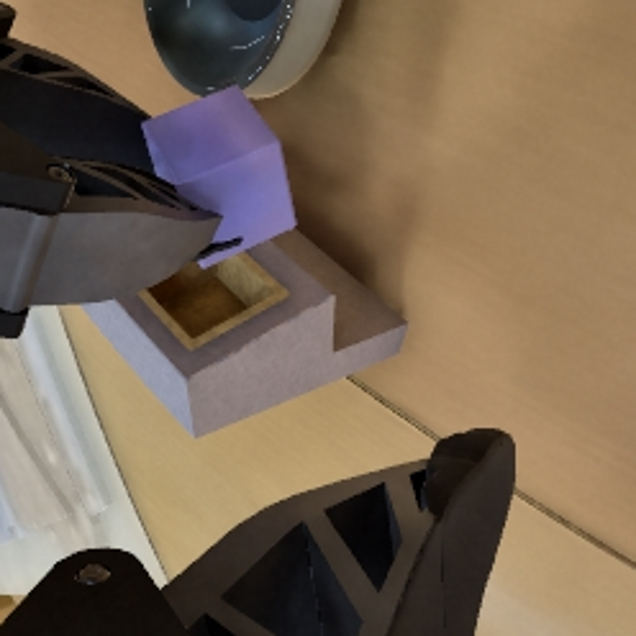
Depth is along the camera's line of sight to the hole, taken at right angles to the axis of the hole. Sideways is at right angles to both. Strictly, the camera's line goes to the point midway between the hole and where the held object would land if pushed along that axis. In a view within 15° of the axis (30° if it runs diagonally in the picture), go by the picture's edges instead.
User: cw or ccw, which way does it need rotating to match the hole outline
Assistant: ccw
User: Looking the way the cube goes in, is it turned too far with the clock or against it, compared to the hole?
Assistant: With it
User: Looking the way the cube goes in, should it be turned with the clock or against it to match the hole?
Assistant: Against it
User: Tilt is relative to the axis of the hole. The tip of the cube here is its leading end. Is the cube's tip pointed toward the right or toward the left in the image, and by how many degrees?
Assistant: Toward the right, 10°
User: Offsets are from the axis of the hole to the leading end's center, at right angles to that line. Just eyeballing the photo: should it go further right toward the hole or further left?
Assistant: It should go further left.
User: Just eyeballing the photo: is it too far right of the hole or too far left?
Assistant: It's too far right.
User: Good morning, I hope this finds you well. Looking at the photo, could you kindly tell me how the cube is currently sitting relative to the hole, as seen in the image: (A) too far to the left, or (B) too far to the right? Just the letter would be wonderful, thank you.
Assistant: B
